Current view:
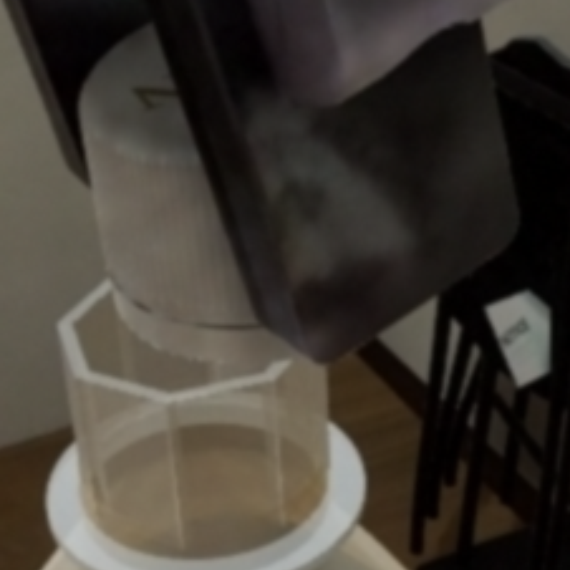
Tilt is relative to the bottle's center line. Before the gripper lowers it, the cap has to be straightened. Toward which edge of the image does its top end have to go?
Right
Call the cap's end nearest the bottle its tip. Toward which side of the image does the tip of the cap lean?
Right
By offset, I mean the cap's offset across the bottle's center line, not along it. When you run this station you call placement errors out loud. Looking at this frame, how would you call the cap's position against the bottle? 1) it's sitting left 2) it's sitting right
2
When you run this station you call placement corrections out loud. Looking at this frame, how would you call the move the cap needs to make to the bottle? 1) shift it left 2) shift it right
1
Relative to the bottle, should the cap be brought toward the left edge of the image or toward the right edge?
It should be brought toward the left edge.
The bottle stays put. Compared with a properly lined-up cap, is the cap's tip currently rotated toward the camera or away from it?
The tip is rotated 4° away from the camera.
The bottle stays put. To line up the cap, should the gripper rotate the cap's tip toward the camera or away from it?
Rotate the tip 4° toward the camera.
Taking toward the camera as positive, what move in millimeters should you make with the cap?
0.9 mm
